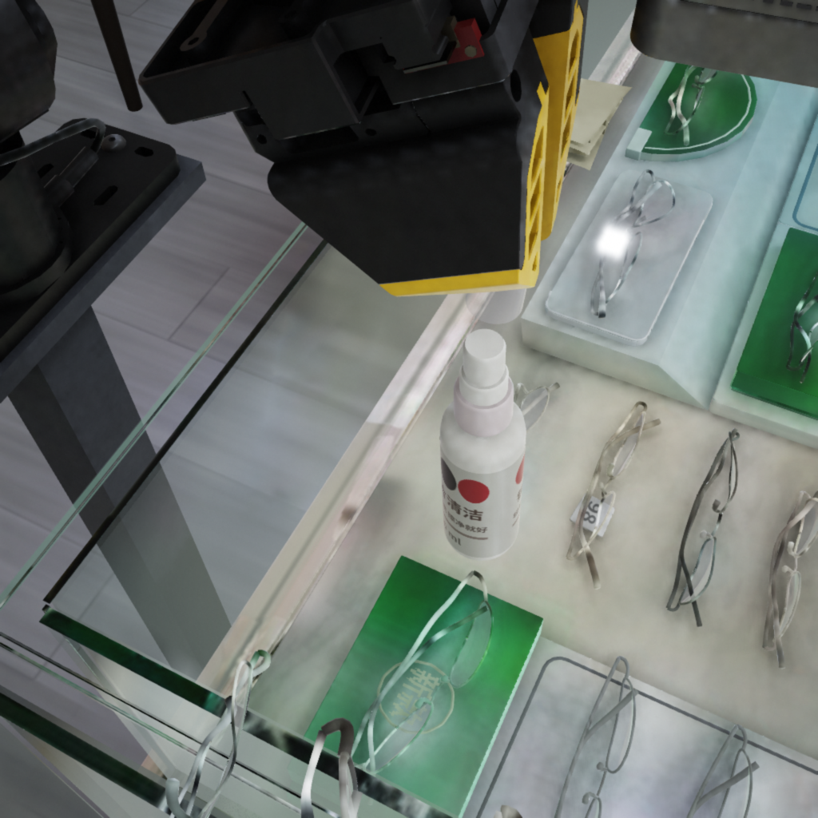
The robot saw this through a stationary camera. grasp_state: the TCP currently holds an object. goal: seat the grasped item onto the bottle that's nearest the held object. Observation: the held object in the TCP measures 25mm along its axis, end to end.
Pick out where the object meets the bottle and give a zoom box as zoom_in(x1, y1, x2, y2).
zoom_in(420, 240, 570, 390)
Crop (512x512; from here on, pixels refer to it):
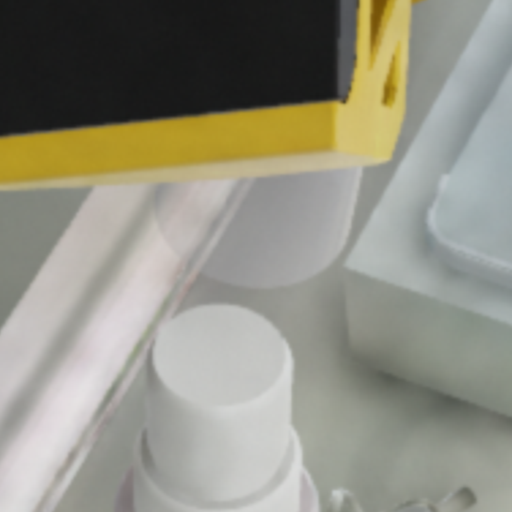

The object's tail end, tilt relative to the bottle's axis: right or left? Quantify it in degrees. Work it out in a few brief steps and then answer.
Bottom at (252,211)
10 mm back along its center line: (267,130)
If it were straight, that would be at (256,127)
The difference has a component of 12.0 px right
At about 12.43 px/mm, that's 12.0 / 12.43 = 1.0 mm
Its tail end leans asin(1.0 / 10) = 6° that way, so its bottom points left
Answer: Right, 6°

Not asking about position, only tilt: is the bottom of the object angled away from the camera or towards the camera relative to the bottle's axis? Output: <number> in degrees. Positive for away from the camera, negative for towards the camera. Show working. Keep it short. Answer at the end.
If it were straight, the object would be seen about 43° from end-on
It's seen about 41° from end-on
Its tail end leans 43 - 41 = 2° towards the camera, so its bottom points away from the camera
Answer: +2

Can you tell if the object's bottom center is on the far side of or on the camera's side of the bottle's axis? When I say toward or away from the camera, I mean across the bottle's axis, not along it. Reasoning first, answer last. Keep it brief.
Bottom at (252,211), bottle at (219,353)
Gap along the axis ≈ 15.8 mm
Pushed straight on, it lands at (246,335)
Its miss has a component of 19.2 px away from the camera
Scale that way ≈ 8.8 px/mm
Offset = 19.2 / 8.8 = 2.2 mm
Answer: Far side
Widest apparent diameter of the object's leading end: 197 px
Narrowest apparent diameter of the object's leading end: 149 px
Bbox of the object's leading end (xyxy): [154, 137, 349, 288]
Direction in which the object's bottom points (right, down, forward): [-0.05, 0.56, 0.83]
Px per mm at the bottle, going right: 11.6
